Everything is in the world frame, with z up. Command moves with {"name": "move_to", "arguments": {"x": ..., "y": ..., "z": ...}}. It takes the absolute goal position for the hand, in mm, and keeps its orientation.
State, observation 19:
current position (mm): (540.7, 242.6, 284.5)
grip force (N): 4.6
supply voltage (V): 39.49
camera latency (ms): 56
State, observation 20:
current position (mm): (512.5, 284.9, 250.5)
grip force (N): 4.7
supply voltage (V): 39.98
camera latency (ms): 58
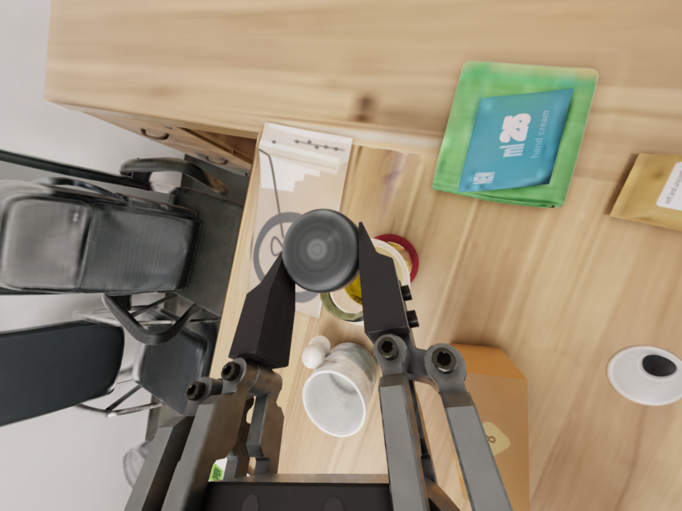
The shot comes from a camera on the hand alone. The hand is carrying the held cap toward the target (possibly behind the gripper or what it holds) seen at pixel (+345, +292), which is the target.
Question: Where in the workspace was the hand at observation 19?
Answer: (540.7, 242.6, 284.5)
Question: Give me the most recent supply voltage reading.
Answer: 39.98 V
